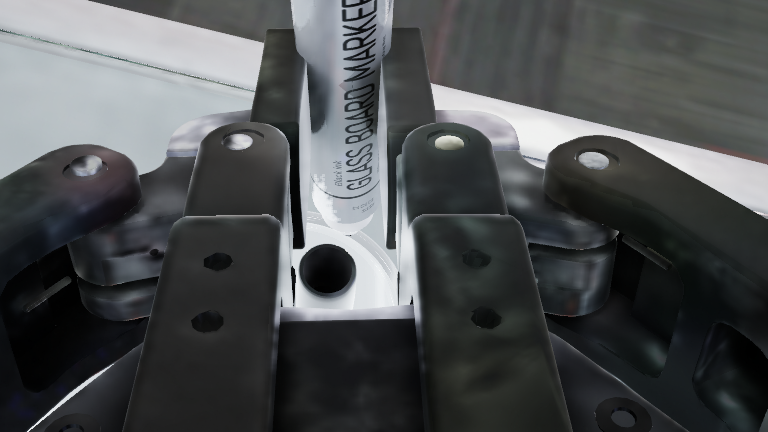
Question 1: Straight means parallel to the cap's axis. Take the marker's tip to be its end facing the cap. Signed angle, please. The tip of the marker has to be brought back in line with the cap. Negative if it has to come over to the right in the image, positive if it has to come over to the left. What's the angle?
4°
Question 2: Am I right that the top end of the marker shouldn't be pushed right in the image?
No
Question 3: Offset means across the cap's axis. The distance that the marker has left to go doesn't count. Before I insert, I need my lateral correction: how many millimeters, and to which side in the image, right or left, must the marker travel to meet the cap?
4.0 mm, left
